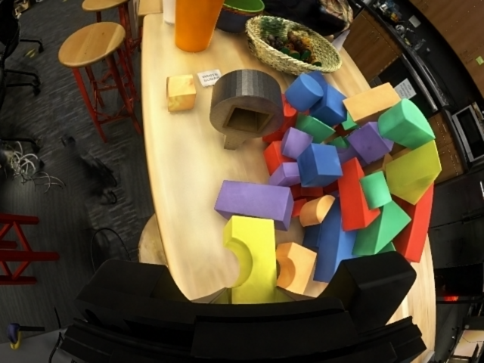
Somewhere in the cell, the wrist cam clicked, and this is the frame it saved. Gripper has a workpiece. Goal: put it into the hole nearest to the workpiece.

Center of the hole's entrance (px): (247, 120)
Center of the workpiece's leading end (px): (247, 224)
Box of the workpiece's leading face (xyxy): [222, 214, 274, 231]
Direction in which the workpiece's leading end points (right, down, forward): [0.00, -0.85, 0.53]
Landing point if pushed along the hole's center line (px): (246, 120)
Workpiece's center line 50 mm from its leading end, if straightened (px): (247, 280)

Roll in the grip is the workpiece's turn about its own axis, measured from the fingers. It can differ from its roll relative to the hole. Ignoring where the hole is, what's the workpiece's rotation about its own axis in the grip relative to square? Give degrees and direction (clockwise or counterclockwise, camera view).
19.1° clockwise

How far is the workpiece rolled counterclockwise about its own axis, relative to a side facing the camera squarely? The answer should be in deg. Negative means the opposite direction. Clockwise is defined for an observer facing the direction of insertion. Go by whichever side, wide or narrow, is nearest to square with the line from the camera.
-18.6

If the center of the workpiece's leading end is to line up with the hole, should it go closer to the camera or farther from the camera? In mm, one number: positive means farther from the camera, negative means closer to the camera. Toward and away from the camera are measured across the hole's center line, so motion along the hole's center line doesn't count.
0

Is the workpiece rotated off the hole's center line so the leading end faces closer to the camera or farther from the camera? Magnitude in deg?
Farther, 13.5°

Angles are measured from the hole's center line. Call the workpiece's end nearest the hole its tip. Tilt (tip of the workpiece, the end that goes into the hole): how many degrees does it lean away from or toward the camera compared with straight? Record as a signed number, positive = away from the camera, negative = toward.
13.5°
